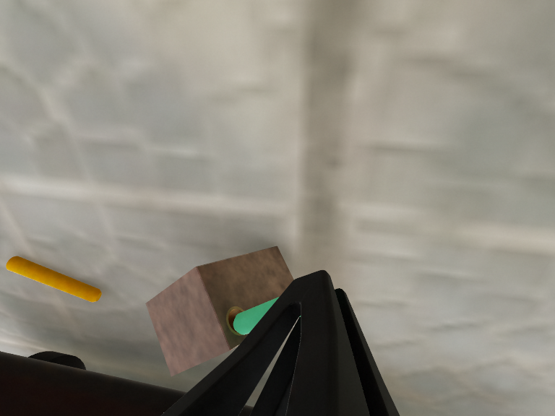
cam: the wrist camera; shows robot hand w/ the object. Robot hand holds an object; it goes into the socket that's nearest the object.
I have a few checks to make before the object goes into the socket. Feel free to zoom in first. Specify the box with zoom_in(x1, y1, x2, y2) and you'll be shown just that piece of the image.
zoom_in(190, 270, 290, 370)
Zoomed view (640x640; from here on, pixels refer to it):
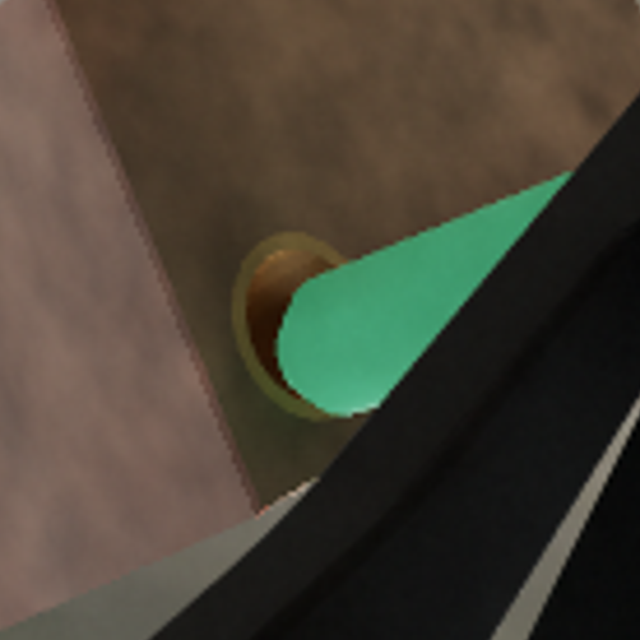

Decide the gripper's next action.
Tilt the object's tail end 5° up in the image and 4° closer to the camera, pivoting on its leading end. Shift the object 1.7 mm up in the image and 2.1 mm farther from the camera. Then push it straight in.
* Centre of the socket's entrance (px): (307, 324)
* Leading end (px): (306, 354)
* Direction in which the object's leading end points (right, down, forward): [-0.76, 0.43, 0.48]
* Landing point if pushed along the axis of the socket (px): (295, 360)
